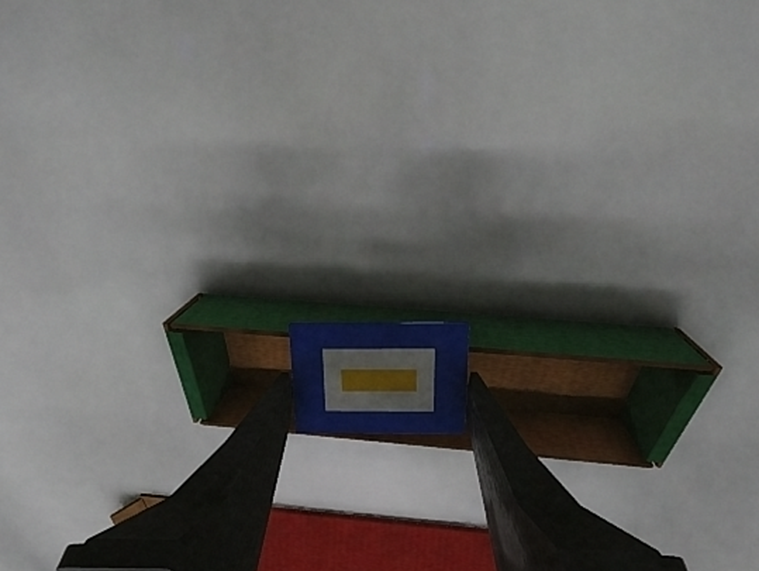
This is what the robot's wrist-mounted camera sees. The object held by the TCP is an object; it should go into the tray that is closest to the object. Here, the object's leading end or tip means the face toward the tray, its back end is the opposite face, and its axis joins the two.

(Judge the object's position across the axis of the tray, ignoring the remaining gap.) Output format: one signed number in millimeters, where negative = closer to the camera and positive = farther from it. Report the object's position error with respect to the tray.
-18.1
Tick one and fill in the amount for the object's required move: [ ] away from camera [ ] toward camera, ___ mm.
Away from camera, 18.1 mm
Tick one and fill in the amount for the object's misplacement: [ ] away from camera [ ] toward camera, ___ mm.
Toward camera, 18.1 mm
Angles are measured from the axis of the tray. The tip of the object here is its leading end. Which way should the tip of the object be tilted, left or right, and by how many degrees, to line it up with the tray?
Right, 2.3 degrees
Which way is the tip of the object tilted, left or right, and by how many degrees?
Left, 2.3 degrees
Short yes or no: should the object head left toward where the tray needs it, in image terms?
No
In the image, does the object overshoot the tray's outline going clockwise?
No.
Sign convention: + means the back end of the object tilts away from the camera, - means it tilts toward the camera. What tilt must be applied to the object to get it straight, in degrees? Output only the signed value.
+19.6
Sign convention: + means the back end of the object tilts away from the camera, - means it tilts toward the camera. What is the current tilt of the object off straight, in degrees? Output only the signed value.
-19.6
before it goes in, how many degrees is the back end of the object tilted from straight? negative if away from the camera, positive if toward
+19.6°
